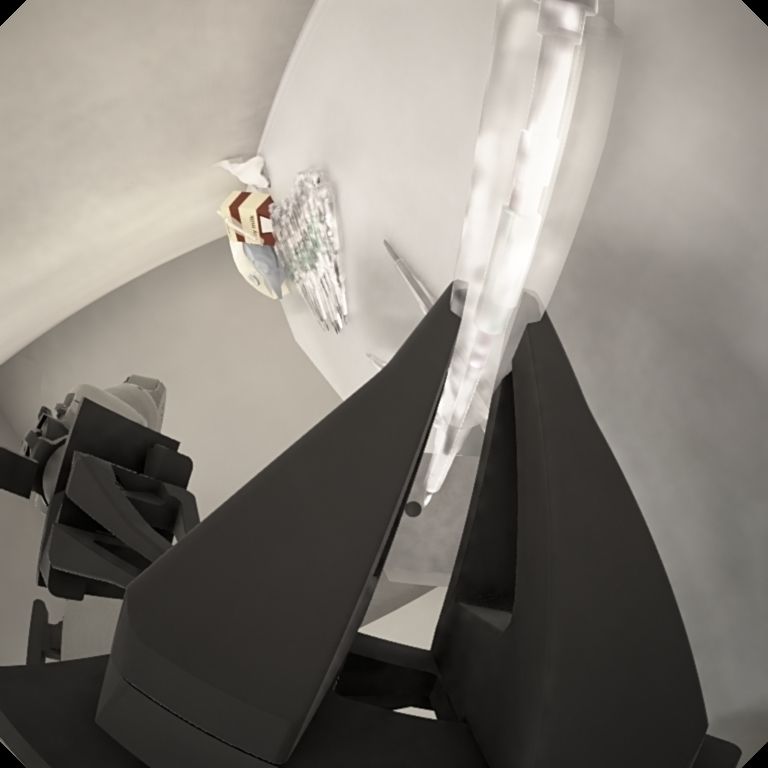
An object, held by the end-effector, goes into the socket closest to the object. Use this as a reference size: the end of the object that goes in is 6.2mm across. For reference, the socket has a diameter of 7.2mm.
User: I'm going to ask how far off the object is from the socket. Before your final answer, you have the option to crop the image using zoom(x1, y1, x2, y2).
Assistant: zoom(370, 450, 470, 550)
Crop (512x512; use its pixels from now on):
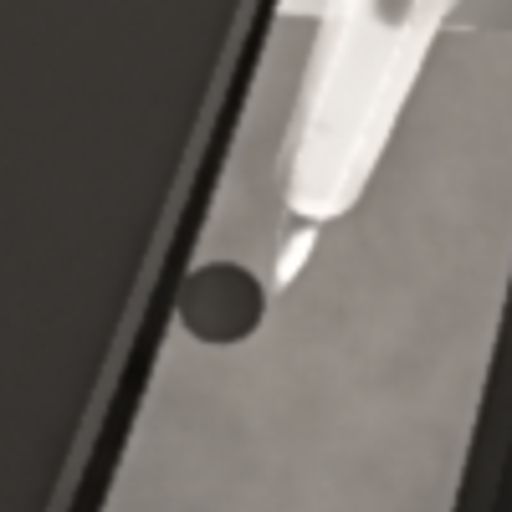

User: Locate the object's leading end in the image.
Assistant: (282, 268)

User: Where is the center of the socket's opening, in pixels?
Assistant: (221, 303)

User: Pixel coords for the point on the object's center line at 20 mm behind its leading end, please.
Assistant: (326, 156)

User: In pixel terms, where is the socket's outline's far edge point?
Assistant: (225, 261)

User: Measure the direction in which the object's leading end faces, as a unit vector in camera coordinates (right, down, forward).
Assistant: [-0.05, 0.64, 0.76]

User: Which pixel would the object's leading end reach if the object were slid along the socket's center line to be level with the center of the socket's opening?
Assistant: (273, 324)

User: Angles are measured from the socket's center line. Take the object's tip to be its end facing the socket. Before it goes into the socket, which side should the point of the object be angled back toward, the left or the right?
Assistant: It should be angled back toward the right.

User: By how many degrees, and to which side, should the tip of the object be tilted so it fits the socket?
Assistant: 5° to the right

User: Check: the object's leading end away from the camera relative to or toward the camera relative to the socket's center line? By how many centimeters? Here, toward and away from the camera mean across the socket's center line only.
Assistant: 0.14 cm toward

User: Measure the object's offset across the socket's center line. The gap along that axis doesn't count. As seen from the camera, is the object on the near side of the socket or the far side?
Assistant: near

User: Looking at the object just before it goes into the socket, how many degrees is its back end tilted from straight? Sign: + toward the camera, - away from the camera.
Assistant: -4°

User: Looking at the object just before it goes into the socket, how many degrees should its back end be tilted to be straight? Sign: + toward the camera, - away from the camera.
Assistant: +4°
